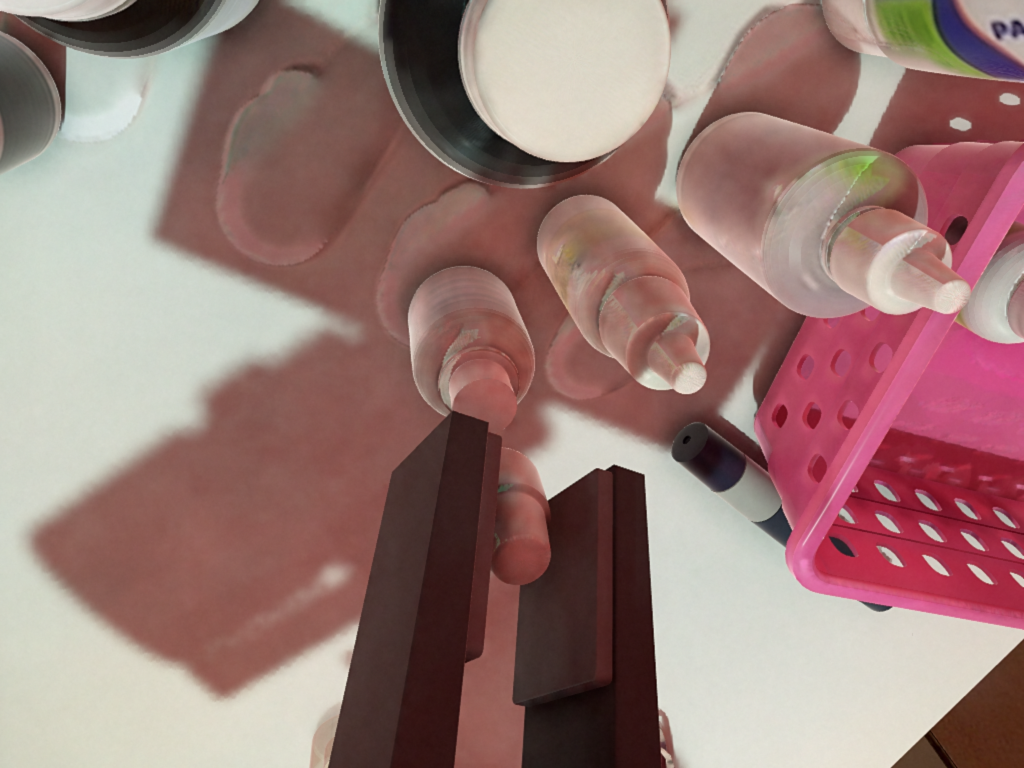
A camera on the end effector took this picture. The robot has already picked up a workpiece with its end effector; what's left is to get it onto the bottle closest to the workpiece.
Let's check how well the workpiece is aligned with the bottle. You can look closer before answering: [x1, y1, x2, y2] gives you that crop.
[370, 330, 650, 610]
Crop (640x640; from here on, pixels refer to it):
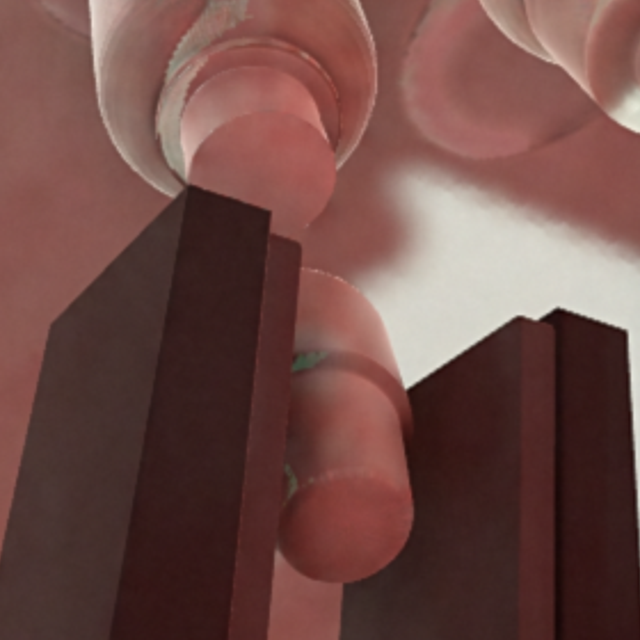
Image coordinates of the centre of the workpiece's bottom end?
(276, 368)
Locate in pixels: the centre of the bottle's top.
(262, 178)
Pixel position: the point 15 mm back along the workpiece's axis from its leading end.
(318, 463)
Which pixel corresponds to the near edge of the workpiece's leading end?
(253, 269)
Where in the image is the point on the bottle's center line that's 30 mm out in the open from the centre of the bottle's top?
(303, 355)
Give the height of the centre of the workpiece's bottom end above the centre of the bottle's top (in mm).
24.2
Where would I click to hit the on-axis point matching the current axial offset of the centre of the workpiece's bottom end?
(294, 316)
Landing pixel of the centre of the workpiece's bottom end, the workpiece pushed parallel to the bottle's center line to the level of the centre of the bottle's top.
(246, 225)
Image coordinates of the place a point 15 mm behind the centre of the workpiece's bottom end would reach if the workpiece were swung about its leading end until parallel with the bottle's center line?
(299, 479)
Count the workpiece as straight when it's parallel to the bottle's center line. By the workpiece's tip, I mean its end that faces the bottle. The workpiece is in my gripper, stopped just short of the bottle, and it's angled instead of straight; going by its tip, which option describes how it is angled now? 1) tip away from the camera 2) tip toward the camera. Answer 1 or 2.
1
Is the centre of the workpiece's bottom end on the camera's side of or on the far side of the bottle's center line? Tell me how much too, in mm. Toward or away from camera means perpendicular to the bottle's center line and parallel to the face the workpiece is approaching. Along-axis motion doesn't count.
4.8 mm to the far side
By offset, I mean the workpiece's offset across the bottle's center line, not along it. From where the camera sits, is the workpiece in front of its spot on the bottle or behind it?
behind
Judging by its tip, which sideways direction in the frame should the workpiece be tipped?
Right
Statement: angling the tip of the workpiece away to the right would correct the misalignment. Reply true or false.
true
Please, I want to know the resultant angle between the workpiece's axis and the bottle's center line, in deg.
7.4
